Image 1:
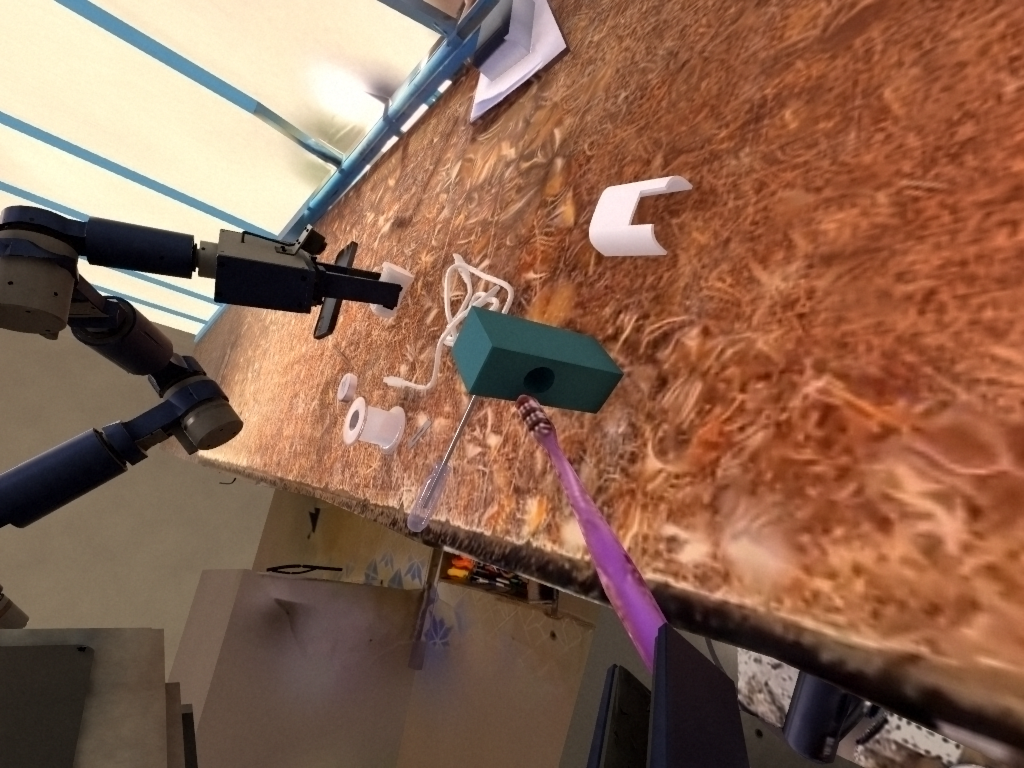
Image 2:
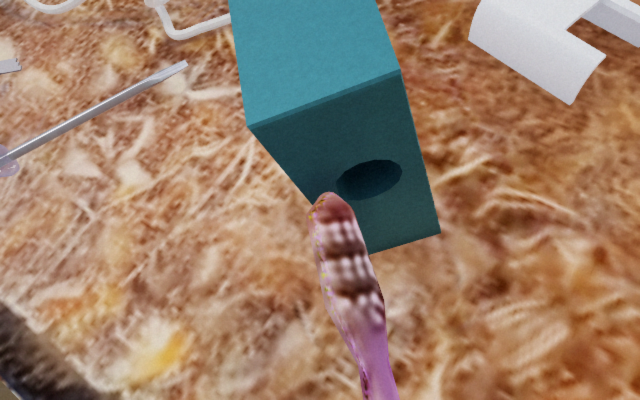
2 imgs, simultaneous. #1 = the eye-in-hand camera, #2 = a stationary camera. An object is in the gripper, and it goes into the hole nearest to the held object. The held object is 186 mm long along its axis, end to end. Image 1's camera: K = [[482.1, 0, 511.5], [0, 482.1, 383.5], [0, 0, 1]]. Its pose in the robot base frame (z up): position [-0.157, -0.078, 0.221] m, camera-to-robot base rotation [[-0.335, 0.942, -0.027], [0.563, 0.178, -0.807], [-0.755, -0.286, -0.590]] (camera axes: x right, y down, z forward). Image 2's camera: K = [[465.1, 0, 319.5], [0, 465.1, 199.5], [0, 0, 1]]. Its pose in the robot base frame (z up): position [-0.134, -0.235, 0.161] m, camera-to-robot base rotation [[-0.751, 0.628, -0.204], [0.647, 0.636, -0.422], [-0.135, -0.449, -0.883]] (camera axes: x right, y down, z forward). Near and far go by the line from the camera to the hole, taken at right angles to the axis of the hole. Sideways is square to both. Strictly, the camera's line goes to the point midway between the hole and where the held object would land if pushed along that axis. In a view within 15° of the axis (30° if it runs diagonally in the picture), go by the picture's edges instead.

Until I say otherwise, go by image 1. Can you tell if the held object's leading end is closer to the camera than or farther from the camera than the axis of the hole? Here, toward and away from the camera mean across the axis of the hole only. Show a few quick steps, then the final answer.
Image 1: leading end at (523, 398), hole at (539, 380)
Image 2: leading end at (326, 199), hole at (367, 181)
Let g be the gap along the axis, d the offset away from image 1's camera, and s the offset to the right in image 1
s ≈ -12.0 mm
In image 1 it looks 4.3 mm out along the axis: 0.72 g + 0.7 d + 0.02 s = 4.3
In image 2 it looks -10.7 mm across the axis (right is positive): -0.58 d + 0.82 s = -10.7
Solving: g = 4.9 mm, d = 1.5 mm
Answer: Farther
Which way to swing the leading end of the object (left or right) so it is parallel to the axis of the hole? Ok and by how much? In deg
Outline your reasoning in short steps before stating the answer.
Leading end at (523, 398)
50 mm back along its center line: (561, 467)
If it were straight, that would be at (560, 468)
The difference has a component of 1.4 px right
At about 2.16 px/mm, that's 1.4 / 2.16 = 0.6 mm
Its rear end leans asin(0.6 / 50) = 1° that way, so its leading end points left
Answer: Right, 1°
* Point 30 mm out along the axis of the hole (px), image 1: (561, 417)
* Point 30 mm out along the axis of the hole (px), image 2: (398, 293)
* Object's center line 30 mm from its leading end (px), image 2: (355, 320)
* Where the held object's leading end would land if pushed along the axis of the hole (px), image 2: (322, 182)
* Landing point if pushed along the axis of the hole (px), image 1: (520, 393)
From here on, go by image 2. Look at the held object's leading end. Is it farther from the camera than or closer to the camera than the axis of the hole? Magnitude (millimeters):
Closer, 5.1 mm
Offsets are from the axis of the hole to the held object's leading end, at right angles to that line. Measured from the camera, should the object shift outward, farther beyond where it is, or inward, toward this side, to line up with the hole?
Outward
